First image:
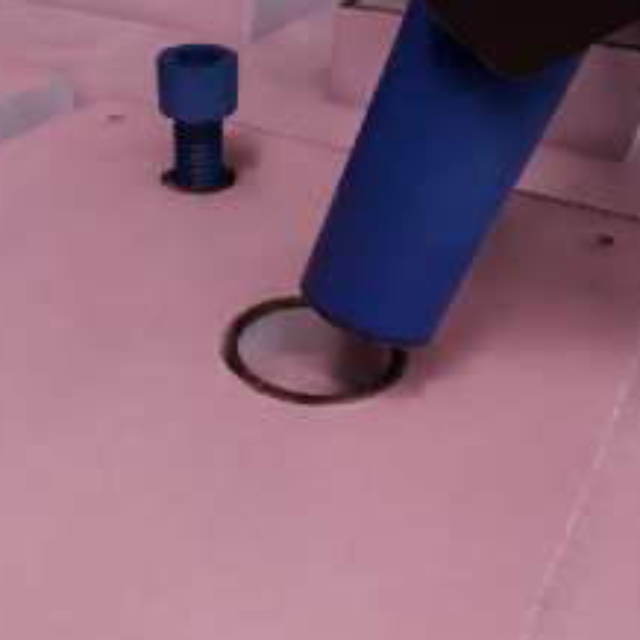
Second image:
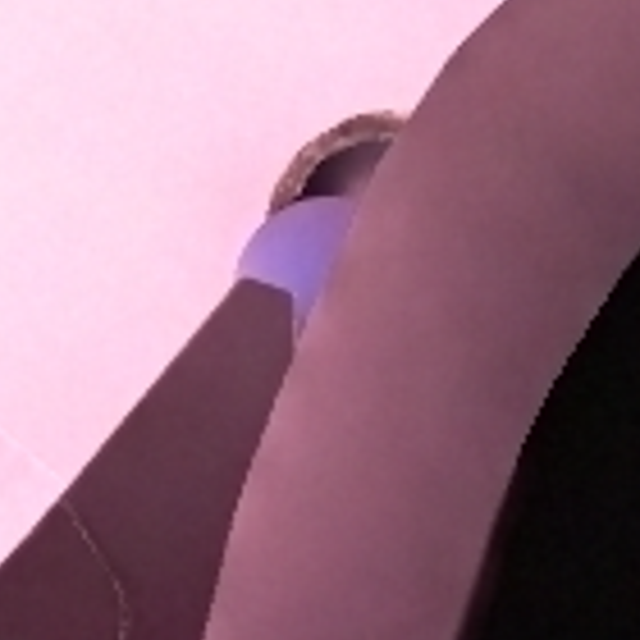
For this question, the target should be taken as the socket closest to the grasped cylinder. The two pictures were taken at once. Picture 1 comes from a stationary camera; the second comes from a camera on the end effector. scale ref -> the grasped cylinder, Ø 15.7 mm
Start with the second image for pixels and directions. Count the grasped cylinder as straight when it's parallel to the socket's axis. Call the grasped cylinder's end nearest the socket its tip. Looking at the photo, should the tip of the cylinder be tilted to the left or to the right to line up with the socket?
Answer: To the right.
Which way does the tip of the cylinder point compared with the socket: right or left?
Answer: Left
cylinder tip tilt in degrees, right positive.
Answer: -4
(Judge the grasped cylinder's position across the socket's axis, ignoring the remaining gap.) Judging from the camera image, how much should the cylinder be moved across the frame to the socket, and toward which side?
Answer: 6 mm toward the right
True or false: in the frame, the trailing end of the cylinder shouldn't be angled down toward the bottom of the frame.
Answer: True
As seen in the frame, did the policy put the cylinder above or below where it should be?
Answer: Below
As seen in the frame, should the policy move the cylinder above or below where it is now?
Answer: Above
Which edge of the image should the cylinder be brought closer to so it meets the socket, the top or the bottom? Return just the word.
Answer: top
